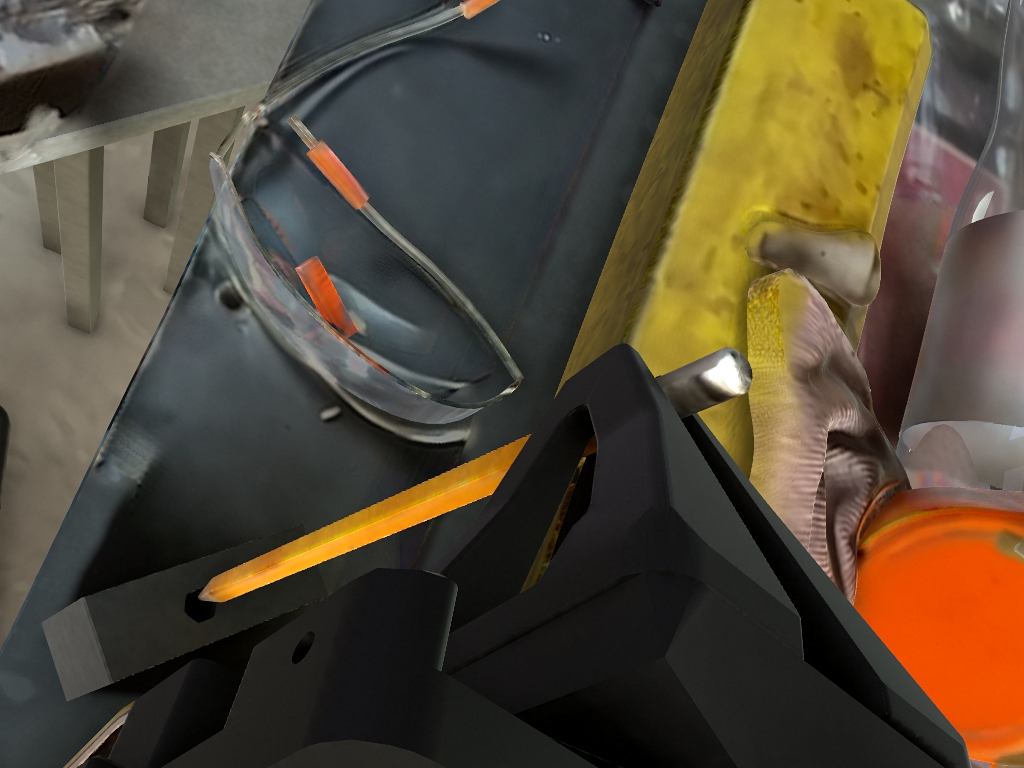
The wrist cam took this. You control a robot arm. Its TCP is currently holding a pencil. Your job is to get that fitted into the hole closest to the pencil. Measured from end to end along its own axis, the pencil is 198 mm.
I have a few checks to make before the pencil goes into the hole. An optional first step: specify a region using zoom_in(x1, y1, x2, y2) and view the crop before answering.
zoom_in(140, 520, 250, 630)
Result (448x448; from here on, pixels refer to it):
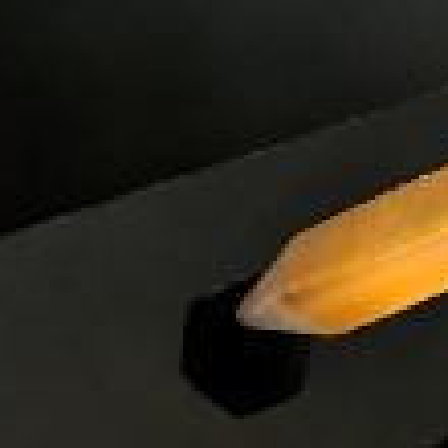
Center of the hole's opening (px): [247, 345]
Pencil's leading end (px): [240, 317]
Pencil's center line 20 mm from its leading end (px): [358, 267]
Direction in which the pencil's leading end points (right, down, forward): [-0.62, 0.32, 0.71]
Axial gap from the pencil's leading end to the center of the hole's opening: 1.8 mm
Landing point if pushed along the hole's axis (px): [230, 322]
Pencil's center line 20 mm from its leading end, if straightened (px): [359, 259]

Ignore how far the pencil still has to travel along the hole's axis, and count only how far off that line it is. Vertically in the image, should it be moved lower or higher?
Lower

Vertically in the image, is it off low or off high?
High

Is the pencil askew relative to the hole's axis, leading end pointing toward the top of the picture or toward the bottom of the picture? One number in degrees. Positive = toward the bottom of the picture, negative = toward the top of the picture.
-1

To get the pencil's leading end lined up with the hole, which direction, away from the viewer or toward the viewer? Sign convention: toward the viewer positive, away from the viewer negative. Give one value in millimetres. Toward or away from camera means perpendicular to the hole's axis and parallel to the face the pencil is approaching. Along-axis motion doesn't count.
-0.4
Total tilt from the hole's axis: 2°
